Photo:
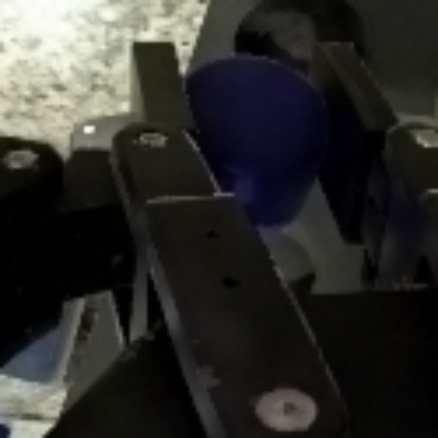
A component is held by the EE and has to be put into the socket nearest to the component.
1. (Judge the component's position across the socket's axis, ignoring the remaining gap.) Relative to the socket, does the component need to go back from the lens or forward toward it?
Forward toward the lens, 3.5 mm.
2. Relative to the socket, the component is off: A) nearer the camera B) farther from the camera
B
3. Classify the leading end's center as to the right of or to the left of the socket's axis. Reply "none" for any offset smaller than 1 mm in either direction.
Right
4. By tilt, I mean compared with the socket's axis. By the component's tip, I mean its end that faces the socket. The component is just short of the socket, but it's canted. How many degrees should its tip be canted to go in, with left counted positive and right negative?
-18°
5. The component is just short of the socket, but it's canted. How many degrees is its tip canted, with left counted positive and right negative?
+18°
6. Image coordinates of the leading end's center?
[235, 176]
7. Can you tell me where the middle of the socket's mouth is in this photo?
[237, 268]
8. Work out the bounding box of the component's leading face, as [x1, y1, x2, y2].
[160, 118, 309, 239]
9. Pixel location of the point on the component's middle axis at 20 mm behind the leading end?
[254, 107]
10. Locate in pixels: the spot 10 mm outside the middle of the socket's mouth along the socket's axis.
[230, 248]
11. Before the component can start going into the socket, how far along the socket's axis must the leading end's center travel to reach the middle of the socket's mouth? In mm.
31.1 mm
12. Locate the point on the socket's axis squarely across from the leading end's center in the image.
[215, 198]
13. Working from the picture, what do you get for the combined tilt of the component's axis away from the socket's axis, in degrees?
18°
